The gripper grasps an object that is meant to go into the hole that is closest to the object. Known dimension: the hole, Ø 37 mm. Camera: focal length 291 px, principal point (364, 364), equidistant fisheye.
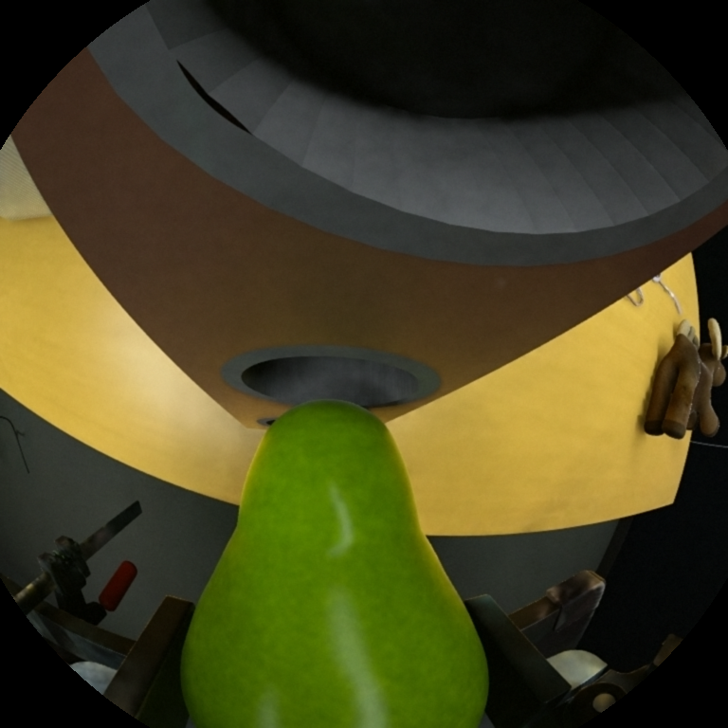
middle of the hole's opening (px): (330, 388)
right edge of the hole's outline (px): (416, 391)
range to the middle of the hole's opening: 6.1 cm
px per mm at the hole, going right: 4.8
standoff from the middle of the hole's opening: 2.3 mm
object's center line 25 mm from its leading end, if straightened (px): (327, 517)
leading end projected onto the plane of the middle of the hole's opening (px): (330, 393)
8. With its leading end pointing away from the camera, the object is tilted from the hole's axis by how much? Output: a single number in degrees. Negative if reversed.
3
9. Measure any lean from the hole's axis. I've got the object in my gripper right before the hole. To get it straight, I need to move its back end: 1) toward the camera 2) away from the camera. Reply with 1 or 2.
2
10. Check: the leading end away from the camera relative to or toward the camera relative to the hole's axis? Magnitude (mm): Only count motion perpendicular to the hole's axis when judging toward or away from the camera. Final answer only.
4.7 mm away
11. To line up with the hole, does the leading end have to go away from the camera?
no
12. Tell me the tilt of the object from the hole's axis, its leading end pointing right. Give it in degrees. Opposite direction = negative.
-1
